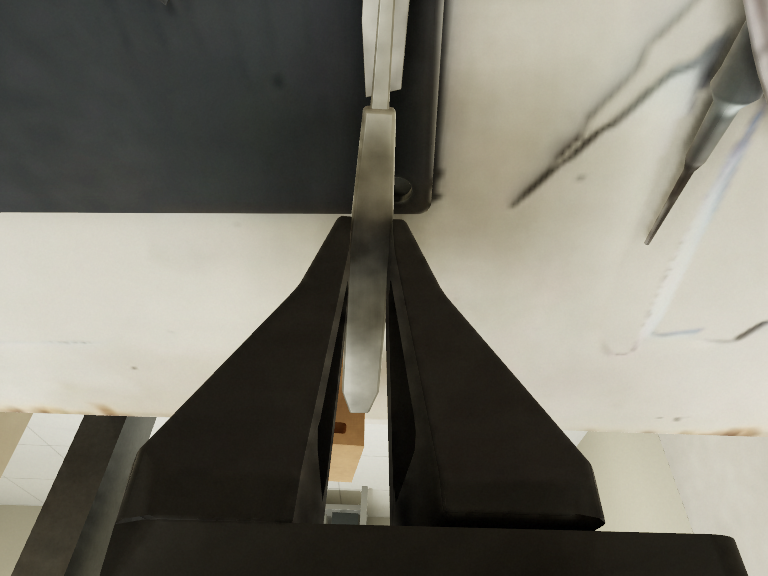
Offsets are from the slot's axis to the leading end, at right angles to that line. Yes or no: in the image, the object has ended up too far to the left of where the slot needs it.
No
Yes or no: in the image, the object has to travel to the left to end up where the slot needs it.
Yes
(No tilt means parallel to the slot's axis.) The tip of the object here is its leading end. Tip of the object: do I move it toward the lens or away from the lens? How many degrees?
Away from the lens, 10°
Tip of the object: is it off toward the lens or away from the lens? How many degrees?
Toward the lens, 10°
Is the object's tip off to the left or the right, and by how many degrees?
The right, 8°
